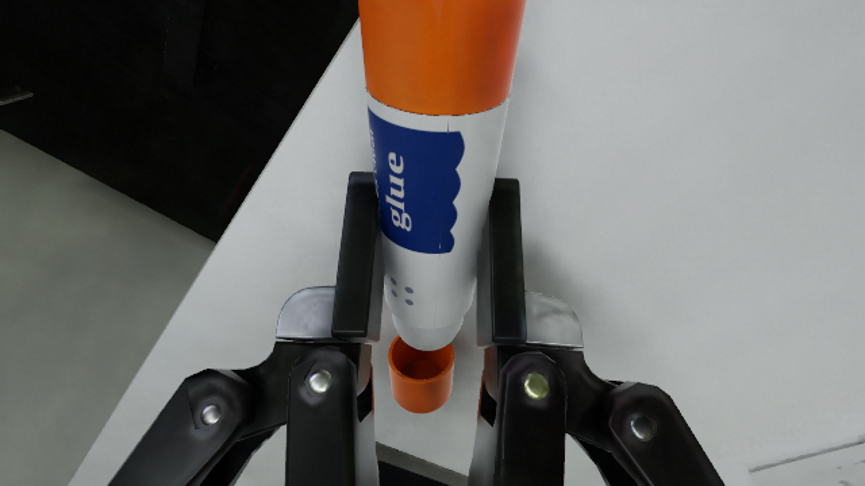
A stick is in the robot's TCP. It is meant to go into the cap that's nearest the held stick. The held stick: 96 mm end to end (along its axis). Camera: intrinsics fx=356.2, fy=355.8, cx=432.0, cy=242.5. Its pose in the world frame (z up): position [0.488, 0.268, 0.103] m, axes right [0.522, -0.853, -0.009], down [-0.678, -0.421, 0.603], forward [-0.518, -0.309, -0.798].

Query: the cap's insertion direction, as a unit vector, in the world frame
[-0.86, -0.51, 0.00]
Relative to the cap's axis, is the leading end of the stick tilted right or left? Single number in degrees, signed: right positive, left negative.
-1
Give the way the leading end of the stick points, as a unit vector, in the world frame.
[-0.87, -0.49, -0.12]
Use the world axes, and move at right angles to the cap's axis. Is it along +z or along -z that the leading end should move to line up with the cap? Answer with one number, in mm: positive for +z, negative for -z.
-8.4
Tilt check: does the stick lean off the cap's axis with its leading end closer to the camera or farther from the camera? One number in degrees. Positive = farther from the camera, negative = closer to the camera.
7
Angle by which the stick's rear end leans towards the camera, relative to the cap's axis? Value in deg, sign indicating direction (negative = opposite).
7
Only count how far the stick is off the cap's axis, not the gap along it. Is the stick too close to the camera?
Yes.
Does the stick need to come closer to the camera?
No.
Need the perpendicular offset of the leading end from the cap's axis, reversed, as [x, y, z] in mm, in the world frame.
[-1.3, 2.2, -8.4]
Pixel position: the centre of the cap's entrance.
[421, 352]
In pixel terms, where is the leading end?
[427, 322]
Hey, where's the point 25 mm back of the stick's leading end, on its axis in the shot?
[429, 274]
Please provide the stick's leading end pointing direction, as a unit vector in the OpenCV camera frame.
[-0.04, 0.72, 0.69]
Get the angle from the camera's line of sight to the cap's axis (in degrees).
36
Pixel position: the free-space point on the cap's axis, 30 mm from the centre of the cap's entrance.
[420, 301]
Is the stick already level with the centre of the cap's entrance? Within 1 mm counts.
no
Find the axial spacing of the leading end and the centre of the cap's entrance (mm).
28.4
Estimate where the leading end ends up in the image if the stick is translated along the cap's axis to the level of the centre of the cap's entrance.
[427, 370]
